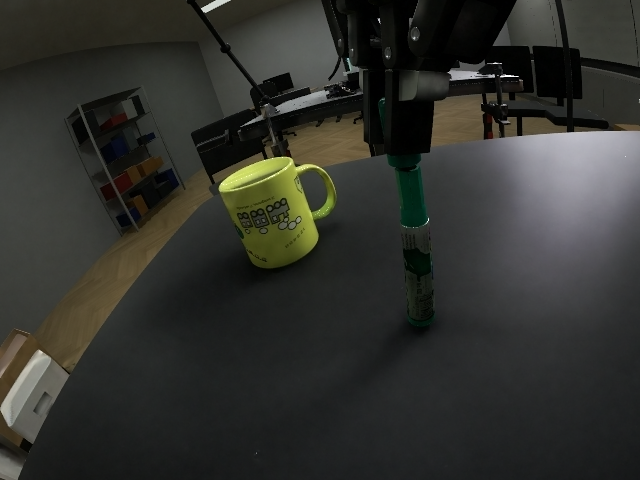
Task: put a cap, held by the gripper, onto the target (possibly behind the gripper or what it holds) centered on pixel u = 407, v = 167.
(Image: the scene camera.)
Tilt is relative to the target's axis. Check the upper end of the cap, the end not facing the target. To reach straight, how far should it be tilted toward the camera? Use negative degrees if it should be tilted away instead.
-5°
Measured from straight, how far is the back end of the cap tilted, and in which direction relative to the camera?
5°, toward the camera
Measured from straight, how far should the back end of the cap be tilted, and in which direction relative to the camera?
5°, away from the camera
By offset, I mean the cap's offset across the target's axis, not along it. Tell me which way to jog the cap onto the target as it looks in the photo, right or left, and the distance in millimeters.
Right, 1.0 millimeters
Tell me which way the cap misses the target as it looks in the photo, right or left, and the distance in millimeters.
Left, 1.0 millimeters
